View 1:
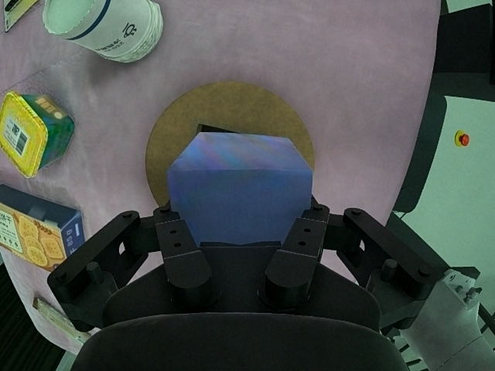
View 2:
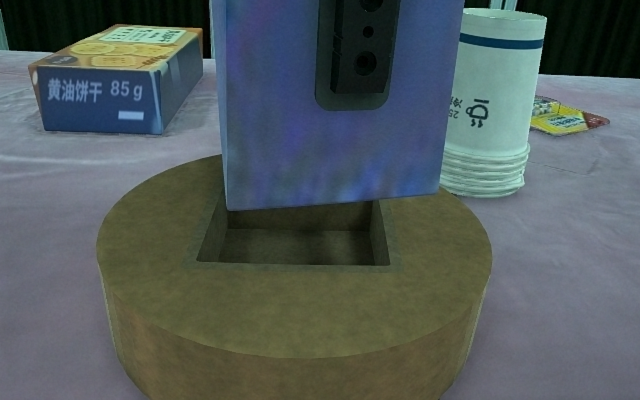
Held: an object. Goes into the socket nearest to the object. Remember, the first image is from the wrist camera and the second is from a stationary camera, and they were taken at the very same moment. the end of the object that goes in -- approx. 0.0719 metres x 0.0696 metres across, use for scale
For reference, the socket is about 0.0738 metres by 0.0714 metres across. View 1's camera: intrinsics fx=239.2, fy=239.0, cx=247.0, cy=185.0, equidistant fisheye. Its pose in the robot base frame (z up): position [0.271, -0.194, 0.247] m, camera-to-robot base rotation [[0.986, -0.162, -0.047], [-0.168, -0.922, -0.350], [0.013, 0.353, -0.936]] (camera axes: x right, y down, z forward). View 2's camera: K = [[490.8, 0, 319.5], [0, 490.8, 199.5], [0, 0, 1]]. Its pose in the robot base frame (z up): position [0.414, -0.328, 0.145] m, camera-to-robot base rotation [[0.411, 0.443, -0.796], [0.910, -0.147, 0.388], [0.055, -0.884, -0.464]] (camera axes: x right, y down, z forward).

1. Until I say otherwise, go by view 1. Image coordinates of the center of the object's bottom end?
[243, 178]

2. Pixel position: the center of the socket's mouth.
[228, 171]

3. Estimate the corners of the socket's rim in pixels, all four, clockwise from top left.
[198, 123], [276, 141], [256, 214], [184, 198]

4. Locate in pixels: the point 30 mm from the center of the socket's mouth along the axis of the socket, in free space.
[225, 182]

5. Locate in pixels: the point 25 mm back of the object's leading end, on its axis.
[243, 191]

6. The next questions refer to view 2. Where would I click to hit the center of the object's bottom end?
[319, 161]

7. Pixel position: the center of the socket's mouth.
[299, 217]

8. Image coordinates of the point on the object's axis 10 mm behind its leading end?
[320, 136]

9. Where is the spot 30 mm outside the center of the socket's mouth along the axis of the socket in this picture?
[301, 152]

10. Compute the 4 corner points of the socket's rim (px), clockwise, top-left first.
[225, 178], [374, 184], [396, 269], [195, 261]

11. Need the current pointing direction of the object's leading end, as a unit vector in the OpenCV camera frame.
[-0.04, 0.88, 0.47]

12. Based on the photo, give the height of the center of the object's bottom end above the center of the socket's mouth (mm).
31.7 mm

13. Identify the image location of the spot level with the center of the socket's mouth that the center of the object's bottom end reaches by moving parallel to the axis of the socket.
[314, 233]

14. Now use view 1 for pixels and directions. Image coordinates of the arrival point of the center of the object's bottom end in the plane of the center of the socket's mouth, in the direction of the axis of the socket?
[243, 167]

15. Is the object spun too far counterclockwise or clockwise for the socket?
Counterclockwise

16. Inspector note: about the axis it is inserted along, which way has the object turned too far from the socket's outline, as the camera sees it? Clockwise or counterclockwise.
counterclockwise

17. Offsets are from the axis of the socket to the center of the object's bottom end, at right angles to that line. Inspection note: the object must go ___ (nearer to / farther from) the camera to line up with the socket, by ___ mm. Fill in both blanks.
Farther from, 5.2 mm

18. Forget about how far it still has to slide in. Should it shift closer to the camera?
No

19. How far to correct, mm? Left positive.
13.3 mm

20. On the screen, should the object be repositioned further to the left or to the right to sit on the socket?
It should be repositioned further to the left.

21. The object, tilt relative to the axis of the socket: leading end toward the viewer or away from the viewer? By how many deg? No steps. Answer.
toward, 1 degree
